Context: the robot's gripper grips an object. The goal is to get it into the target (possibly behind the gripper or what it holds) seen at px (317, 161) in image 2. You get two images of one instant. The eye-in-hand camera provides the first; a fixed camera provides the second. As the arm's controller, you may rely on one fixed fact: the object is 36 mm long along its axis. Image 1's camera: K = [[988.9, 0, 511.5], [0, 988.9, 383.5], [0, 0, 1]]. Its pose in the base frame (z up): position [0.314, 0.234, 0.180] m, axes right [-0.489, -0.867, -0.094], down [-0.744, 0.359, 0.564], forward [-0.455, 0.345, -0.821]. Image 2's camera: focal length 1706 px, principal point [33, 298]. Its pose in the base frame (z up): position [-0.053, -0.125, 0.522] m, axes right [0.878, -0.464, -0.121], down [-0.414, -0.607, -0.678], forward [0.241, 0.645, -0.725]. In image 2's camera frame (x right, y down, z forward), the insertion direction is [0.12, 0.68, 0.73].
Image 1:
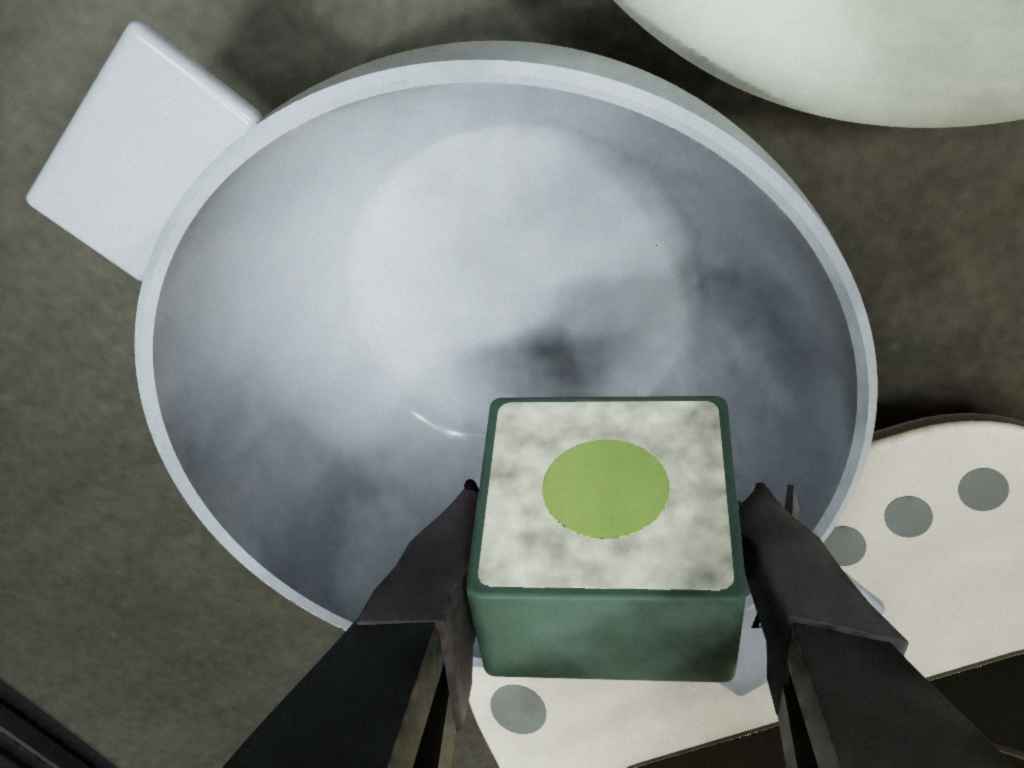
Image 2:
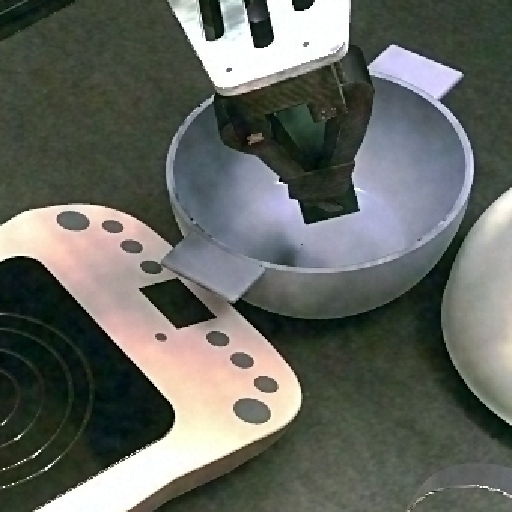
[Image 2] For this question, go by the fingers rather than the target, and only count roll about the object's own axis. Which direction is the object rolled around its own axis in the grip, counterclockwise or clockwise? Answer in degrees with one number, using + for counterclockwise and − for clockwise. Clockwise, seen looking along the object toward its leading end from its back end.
-0.4

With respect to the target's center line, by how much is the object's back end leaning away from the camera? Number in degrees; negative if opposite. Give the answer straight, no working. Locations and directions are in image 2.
-1.7

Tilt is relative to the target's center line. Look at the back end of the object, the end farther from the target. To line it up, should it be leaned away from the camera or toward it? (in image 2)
Away

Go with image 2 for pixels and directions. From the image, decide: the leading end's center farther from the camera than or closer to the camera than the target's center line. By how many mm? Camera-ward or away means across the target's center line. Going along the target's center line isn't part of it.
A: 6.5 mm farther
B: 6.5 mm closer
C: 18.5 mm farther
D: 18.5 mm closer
D

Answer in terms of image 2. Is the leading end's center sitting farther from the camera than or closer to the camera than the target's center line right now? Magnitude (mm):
18.5 mm closer

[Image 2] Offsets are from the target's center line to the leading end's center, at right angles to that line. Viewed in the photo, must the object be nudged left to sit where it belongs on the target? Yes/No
Yes
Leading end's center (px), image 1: [608, 441]
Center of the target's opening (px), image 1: [495, 431]
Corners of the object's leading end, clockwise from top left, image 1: [490, 395], [726, 393], [719, 483], [504, 483]
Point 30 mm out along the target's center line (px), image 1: [472, 559]
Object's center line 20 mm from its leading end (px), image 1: [607, 543]
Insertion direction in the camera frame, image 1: [0.09, -0.56, 0.82]
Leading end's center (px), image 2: [325, 188]
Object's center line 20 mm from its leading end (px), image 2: [315, 152]
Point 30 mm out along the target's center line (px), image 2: [317, 104]
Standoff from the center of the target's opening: 2.7 mm
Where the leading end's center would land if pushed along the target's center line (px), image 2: [325, 193]
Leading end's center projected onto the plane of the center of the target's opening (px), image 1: [608, 431]
